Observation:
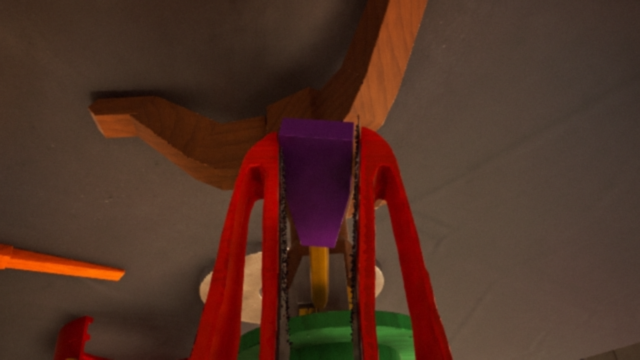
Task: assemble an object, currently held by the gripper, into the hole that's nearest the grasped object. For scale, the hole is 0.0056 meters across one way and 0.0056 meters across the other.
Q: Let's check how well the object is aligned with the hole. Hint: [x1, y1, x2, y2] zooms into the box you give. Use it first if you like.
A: [270, 240, 370, 340]
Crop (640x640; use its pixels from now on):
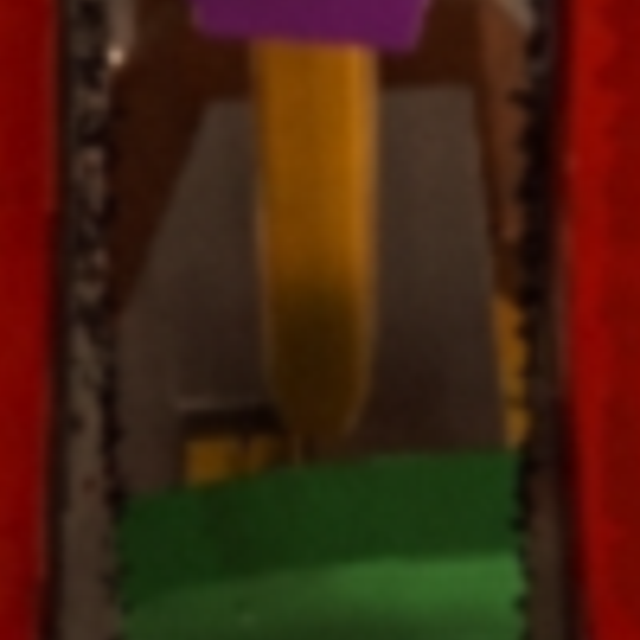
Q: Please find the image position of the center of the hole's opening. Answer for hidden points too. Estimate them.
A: [243, 458]
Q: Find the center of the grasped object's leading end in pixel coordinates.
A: [321, 400]
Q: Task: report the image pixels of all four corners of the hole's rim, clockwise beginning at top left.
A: [180, 406], [297, 398], [306, 511], [187, 520]
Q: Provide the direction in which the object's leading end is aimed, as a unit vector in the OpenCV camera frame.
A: [0.01, 0.68, 0.74]
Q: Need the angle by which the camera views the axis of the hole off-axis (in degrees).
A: 21
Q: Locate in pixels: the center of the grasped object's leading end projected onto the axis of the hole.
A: [242, 439]
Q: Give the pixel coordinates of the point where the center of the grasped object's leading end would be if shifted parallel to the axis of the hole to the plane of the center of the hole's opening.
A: [320, 419]
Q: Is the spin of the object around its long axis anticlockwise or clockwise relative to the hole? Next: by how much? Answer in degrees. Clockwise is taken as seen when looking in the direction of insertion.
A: 11 degrees clockwise
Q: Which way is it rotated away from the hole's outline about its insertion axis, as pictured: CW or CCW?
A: CW
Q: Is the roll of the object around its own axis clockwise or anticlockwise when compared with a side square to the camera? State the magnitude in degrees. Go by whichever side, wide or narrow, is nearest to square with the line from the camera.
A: 8 degrees clockwise
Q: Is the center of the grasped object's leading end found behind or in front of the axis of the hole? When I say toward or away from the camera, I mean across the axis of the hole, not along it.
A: Behind
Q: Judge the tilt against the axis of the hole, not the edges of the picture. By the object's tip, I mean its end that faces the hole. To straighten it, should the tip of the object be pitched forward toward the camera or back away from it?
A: The tip should be pitched back away from the camera.
